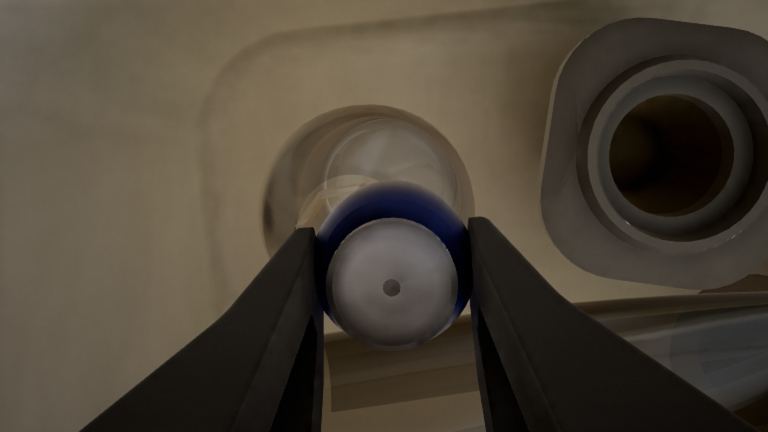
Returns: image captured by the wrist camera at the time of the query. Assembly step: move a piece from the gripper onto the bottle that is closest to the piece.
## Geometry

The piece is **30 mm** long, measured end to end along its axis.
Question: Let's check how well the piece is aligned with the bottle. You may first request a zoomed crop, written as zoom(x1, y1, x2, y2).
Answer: zoom(180, 30, 570, 420)
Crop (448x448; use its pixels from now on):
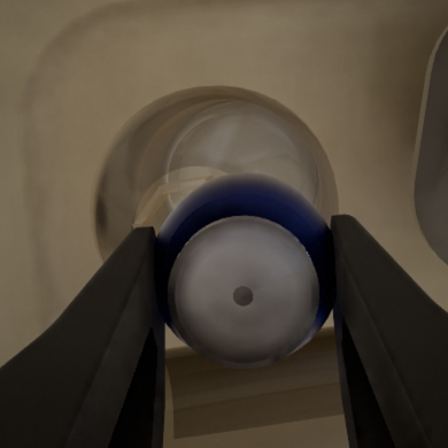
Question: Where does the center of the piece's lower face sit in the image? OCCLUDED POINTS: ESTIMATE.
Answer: (245, 258)
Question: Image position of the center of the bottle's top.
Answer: (192, 238)
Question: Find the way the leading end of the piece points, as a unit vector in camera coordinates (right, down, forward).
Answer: [0.02, -0.10, 0.99]
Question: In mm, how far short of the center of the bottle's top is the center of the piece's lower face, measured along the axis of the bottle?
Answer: Unclear from nearly end-on: about 10 to 26 mm. A side view would help.
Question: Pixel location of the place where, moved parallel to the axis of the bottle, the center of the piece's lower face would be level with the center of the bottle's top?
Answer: (249, 243)
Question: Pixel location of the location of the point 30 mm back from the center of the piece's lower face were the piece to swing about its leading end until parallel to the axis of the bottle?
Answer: (236, 294)
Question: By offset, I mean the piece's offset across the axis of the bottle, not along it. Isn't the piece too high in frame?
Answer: No
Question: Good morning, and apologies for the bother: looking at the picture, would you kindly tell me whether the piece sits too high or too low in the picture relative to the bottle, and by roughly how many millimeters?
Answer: Too low, by 0.8 mm
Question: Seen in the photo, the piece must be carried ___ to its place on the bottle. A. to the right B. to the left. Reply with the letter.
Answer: B
